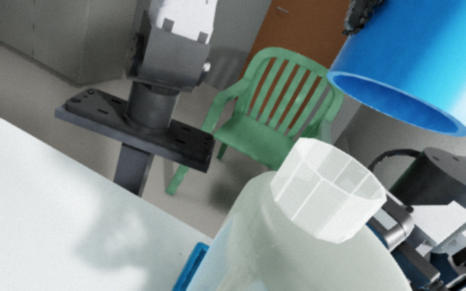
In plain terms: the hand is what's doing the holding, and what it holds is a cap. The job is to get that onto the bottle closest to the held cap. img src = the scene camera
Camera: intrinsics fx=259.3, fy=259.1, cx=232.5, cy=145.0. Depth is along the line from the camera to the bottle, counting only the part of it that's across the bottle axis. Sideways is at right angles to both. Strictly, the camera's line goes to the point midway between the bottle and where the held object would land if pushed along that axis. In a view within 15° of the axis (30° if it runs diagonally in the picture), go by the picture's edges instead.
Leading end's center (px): (388, 103)
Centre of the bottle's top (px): (339, 166)
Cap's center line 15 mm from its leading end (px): (420, 54)
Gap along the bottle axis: 23.6 mm
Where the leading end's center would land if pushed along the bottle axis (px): (340, 167)
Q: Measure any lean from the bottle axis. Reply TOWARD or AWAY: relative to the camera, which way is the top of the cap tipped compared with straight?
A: AWAY
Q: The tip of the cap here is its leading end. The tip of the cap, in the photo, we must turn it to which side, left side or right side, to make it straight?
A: left
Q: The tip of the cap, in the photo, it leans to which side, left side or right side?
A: right
